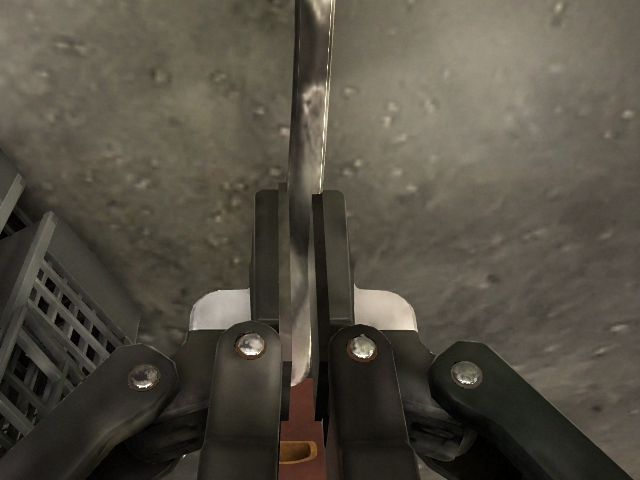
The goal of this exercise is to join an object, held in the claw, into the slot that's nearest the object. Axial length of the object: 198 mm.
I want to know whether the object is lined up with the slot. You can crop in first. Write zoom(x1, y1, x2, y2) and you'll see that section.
zoom(180, 230, 430, 480)
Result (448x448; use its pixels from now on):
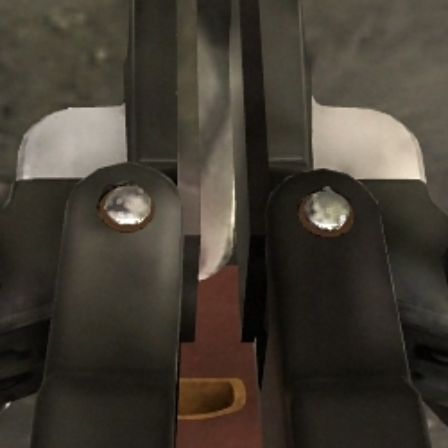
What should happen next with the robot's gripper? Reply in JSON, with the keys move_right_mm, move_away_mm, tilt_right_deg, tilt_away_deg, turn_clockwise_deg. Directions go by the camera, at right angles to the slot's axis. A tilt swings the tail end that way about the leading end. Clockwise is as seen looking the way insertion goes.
{"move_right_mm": -0.3, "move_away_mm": -1.6, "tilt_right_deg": 0, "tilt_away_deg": 12, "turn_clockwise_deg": 0}
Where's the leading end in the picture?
(194, 275)
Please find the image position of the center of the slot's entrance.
(186, 398)
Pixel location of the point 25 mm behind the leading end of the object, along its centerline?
(200, 190)
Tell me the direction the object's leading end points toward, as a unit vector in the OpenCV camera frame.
[-0.06, 0.67, 0.74]
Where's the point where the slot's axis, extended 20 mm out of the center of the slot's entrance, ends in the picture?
(190, 322)
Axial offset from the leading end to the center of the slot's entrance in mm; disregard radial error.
29.7 mm
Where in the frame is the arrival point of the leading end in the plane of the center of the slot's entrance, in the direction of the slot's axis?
(188, 391)
